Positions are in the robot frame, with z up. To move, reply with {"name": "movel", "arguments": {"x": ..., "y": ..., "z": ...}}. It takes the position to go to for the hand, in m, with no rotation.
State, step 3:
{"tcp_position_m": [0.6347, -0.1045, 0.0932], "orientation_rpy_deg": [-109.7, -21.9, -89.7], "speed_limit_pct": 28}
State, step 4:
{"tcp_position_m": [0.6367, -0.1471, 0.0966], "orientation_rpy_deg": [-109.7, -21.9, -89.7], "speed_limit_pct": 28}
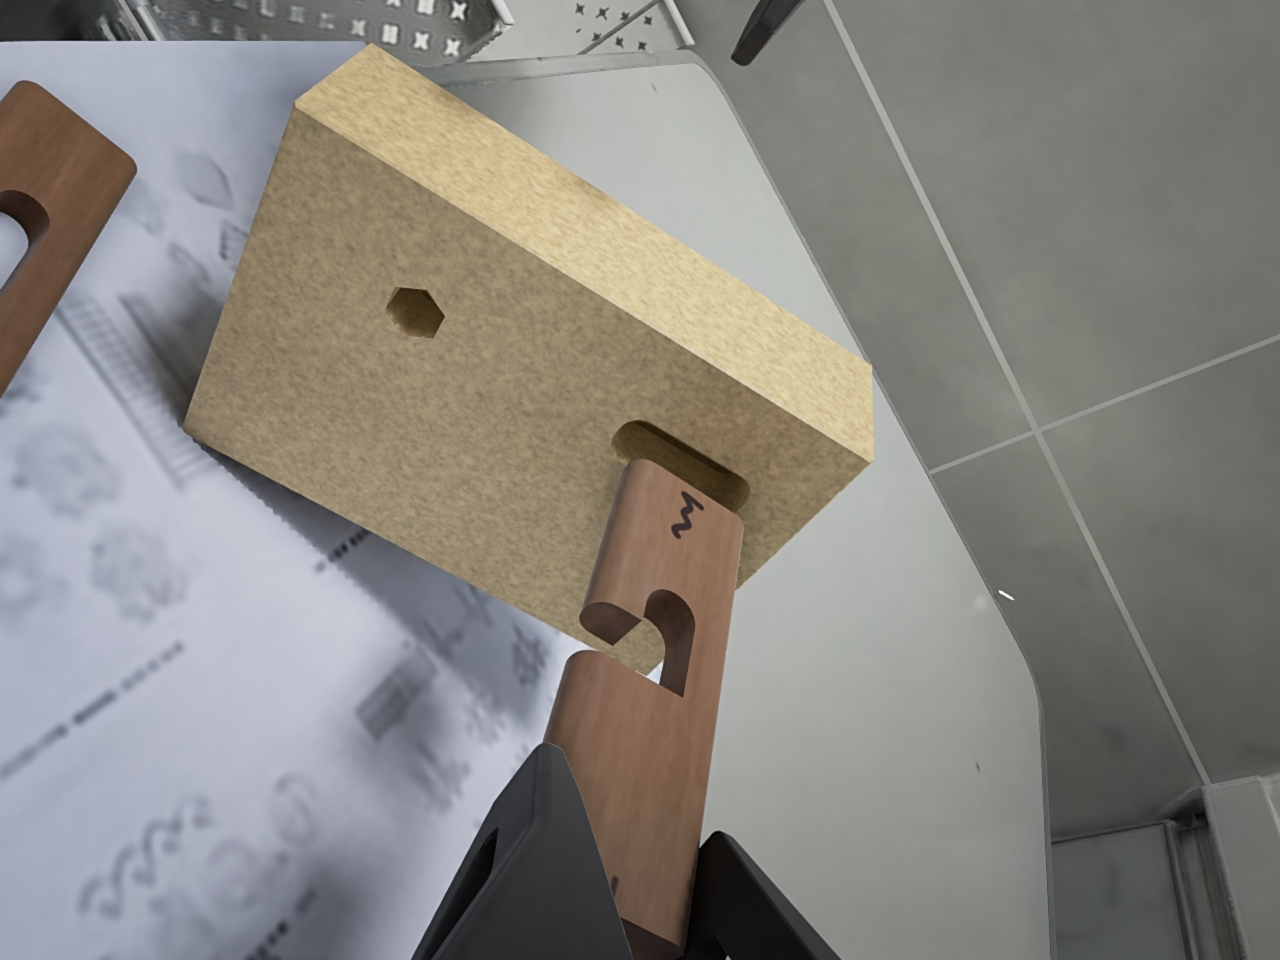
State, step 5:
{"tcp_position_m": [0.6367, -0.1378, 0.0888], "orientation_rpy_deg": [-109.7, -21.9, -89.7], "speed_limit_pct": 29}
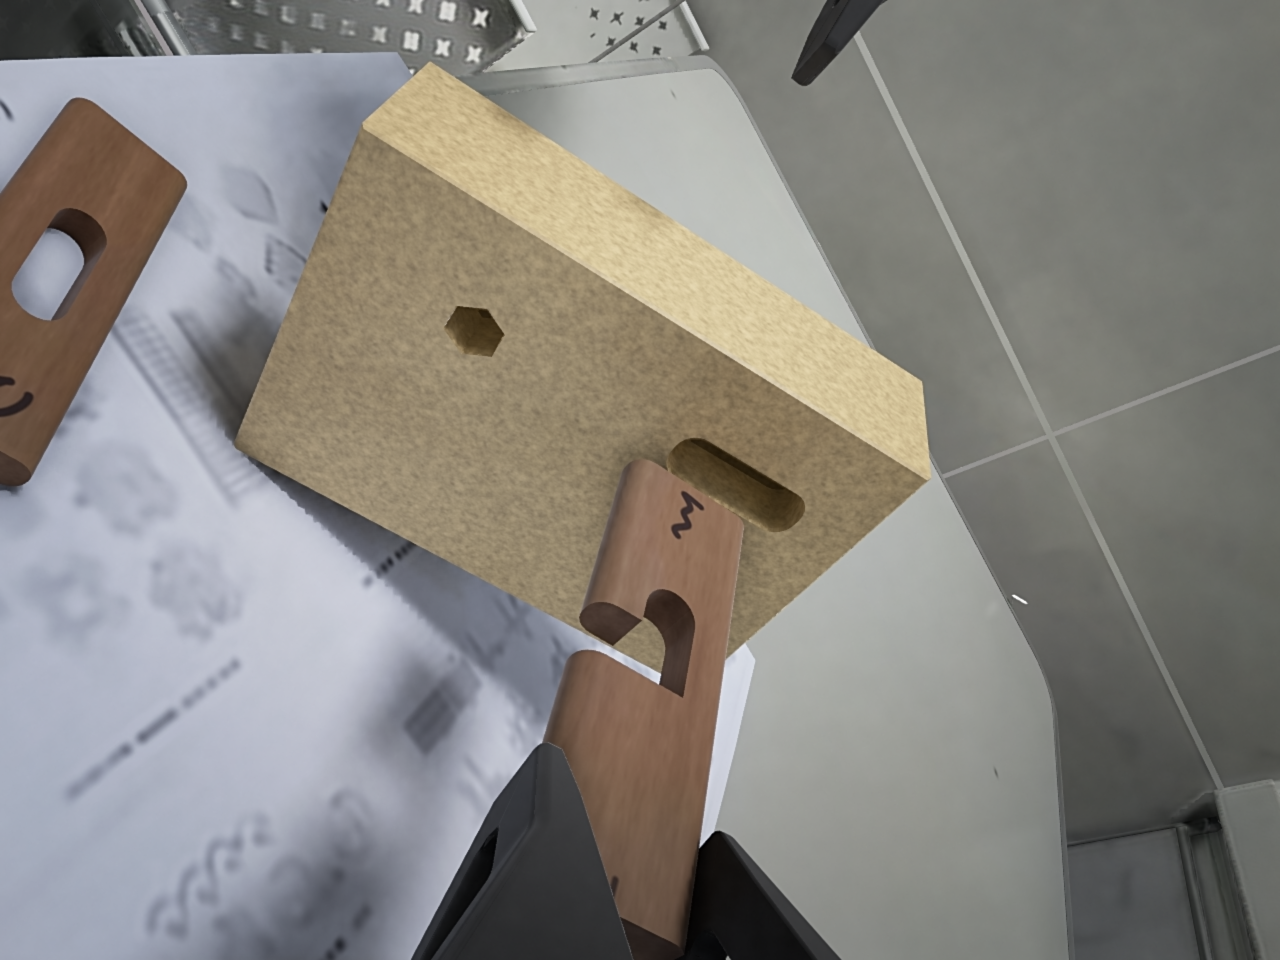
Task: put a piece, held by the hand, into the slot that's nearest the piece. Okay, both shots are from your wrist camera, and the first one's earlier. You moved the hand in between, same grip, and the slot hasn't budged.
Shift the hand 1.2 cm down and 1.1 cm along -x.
{"name": "movel", "arguments": {"x": 0.6257, "y": -0.1378, "z": 0.0768}}
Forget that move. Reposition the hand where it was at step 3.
{"name": "movel", "arguments": {"x": 0.6347, "y": -0.1045, "z": 0.0932}}
